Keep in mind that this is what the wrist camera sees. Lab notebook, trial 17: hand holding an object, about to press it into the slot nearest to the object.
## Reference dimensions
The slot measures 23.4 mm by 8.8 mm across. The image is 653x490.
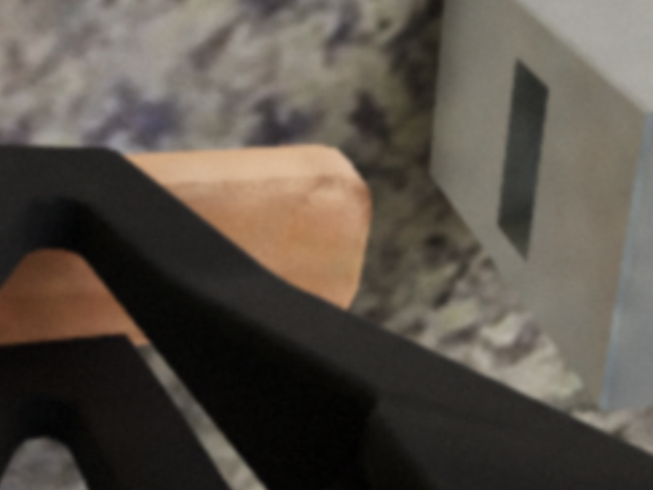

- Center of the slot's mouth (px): [521, 160]
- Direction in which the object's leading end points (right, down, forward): [0.96, -0.02, 0.26]
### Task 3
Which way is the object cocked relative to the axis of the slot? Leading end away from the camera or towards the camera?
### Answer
Away
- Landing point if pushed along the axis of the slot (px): [540, 216]
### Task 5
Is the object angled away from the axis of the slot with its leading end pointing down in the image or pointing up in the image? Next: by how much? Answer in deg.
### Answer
1 degree down
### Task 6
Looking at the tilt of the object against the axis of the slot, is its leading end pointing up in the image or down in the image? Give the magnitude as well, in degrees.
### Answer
1 degree down
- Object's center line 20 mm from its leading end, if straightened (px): [181, 251]
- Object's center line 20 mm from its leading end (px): [185, 247]
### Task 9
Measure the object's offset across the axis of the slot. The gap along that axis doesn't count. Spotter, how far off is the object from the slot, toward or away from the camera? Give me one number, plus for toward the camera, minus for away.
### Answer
+3.1 mm
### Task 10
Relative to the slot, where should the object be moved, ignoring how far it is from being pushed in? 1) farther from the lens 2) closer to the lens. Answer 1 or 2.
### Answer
1
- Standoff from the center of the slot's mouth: 2.25 cm
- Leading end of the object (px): [354, 234]
